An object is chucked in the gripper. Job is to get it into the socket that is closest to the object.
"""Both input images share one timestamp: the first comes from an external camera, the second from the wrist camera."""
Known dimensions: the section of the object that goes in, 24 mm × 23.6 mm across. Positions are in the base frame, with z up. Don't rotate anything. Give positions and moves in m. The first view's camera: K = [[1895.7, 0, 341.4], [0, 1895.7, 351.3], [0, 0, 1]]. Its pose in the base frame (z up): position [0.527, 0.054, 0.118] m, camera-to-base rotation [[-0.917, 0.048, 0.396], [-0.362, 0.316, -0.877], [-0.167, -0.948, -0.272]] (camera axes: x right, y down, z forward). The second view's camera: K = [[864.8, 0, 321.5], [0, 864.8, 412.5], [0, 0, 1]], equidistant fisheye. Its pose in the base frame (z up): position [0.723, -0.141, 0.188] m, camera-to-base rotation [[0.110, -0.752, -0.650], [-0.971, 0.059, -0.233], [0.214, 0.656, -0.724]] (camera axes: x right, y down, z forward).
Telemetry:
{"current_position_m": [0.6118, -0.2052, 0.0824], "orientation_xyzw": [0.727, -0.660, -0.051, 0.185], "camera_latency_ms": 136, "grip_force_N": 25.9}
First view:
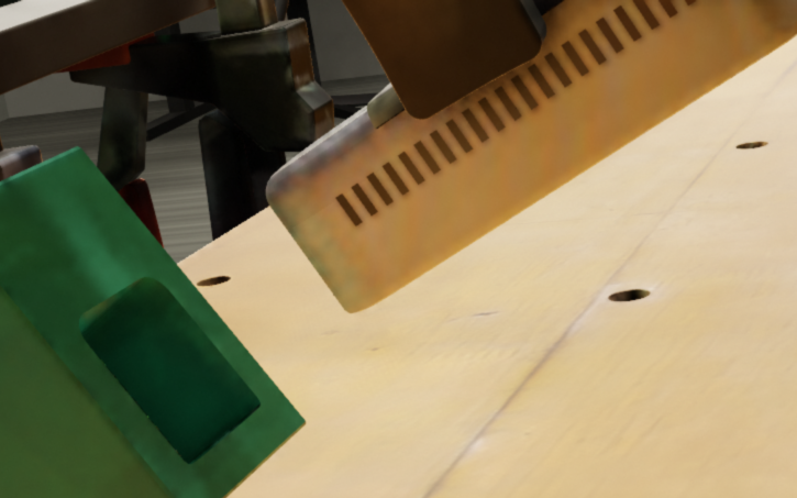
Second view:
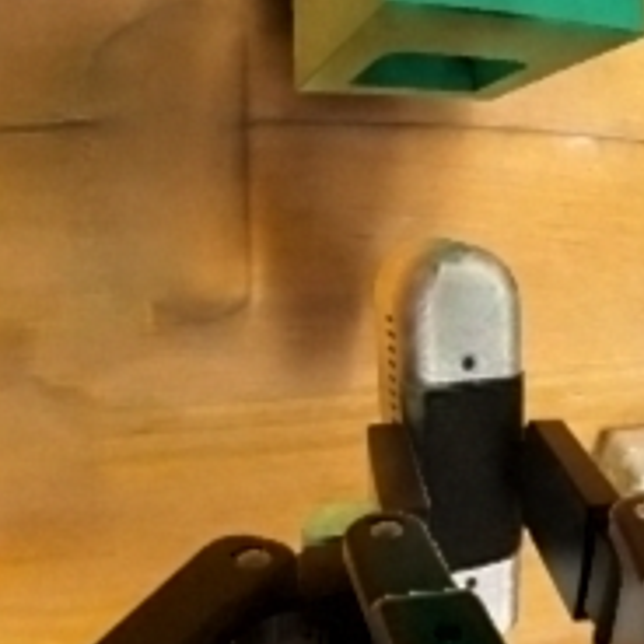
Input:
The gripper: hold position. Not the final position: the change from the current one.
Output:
[0.0000, 0.0000, 0.0000]
